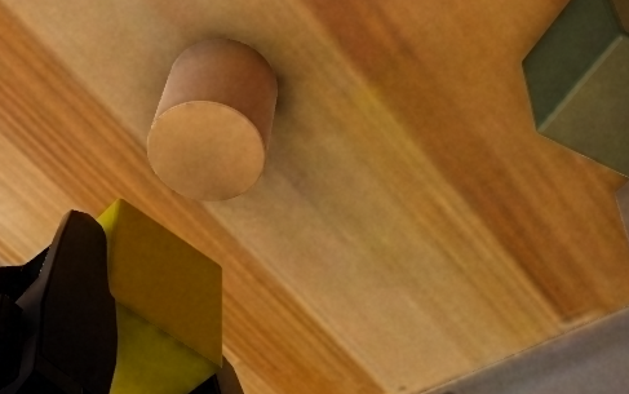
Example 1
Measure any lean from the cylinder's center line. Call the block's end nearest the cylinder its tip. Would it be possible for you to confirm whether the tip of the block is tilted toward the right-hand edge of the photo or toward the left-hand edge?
It is tilted toward the left-hand edge.
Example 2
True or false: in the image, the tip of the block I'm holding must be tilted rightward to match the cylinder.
True
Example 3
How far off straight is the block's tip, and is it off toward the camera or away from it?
2°, away from the camera
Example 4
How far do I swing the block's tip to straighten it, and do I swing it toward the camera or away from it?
2°, toward the camera
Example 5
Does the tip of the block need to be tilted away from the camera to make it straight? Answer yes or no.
no
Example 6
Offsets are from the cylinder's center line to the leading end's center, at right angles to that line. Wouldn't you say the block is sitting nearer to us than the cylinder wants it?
No
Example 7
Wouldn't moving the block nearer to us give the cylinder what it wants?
Yes
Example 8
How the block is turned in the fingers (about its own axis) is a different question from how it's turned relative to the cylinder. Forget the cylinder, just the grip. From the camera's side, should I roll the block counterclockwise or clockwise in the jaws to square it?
clockwise
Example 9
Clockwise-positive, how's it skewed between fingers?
-10°
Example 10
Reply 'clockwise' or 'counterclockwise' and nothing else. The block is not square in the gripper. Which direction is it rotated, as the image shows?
counterclockwise
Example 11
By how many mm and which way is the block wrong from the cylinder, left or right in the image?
9 mm left
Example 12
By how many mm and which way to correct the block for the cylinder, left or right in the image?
9 mm right
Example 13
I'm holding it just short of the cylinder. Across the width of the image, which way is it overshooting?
To the left.
